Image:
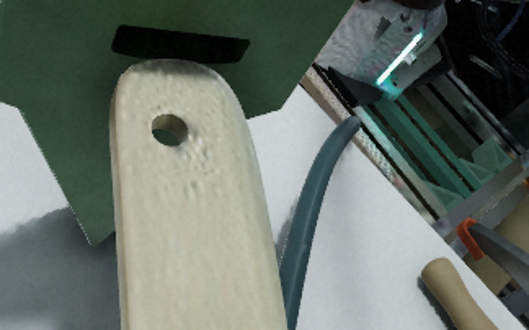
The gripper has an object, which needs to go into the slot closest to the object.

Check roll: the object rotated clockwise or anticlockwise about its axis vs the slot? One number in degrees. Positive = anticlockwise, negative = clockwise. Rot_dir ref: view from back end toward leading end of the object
0.7
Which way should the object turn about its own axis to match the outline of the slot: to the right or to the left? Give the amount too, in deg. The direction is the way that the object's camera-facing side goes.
0.7 degrees right
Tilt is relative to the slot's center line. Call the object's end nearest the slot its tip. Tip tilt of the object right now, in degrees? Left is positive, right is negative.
-4.5°
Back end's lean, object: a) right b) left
b
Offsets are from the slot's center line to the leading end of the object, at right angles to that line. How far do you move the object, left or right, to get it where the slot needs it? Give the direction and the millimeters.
3 mm right
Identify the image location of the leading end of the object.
(172, 65)
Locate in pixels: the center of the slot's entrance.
(183, 47)
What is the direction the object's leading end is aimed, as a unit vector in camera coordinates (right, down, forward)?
[-0.23, -0.81, 0.55]
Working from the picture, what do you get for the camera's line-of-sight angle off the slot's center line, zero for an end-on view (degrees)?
47.4
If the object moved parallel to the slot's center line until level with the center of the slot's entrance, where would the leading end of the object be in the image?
(171, 58)
